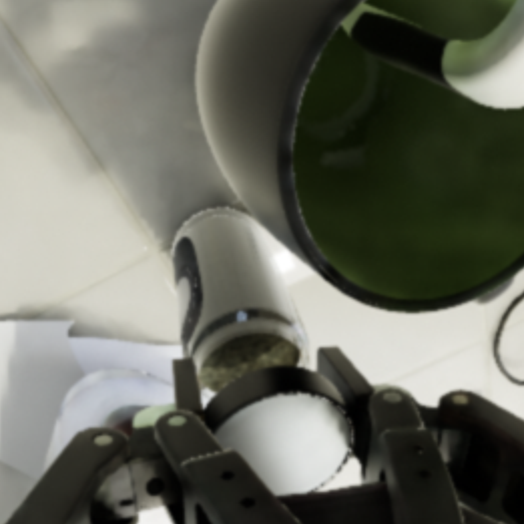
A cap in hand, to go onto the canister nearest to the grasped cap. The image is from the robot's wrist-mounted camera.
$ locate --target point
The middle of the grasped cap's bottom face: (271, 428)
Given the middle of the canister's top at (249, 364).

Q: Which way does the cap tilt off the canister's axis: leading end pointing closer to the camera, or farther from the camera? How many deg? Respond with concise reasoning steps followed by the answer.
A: If it were straight, the cap would be seen about 52° from end-on
It's seen about 43° from end-on
Its rear end leans 52 - 43 = 9° closer to the camera, so its leading end points farther from the camera
Answer: Farther, 9°
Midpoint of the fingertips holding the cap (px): (254, 378)
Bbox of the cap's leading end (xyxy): [196, 364, 343, 480]
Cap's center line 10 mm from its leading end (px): (278, 450)
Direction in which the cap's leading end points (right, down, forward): [-0.04, -0.48, 0.87]
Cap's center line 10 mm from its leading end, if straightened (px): (278, 454)
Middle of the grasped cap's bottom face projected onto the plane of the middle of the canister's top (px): (255, 363)
